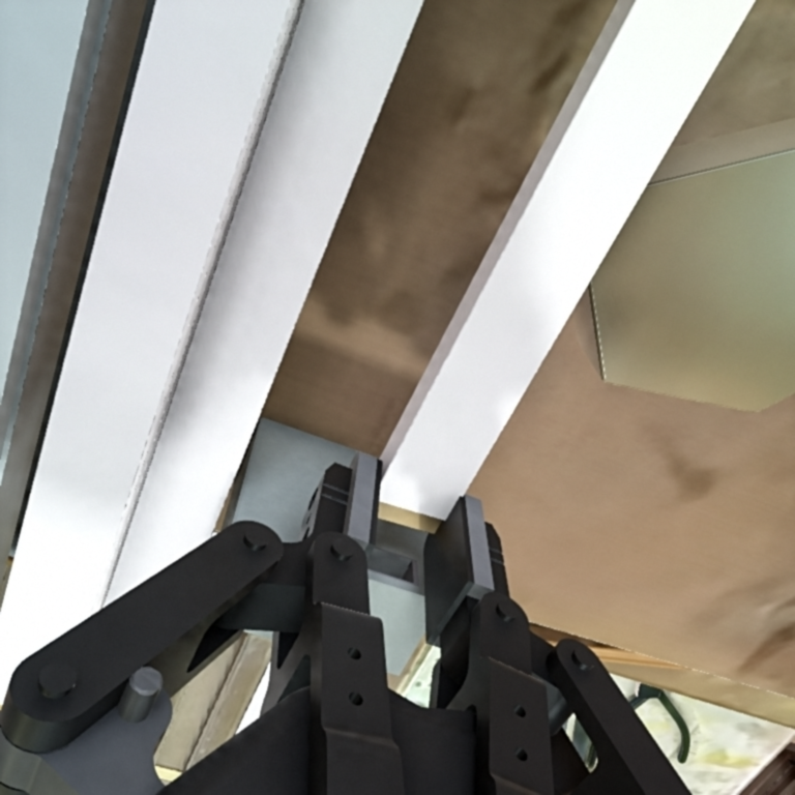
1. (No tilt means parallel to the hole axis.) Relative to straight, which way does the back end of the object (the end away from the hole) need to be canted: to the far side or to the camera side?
Camera side
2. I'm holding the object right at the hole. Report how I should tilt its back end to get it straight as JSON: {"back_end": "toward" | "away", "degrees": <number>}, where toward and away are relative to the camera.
{"back_end": "toward", "degrees": 2}
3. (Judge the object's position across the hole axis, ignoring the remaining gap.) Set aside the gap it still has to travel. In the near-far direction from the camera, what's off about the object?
It's too near the camera.
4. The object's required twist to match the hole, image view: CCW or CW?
CW
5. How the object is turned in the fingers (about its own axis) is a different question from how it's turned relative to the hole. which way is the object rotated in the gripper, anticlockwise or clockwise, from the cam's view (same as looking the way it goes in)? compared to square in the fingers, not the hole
anticlockwise
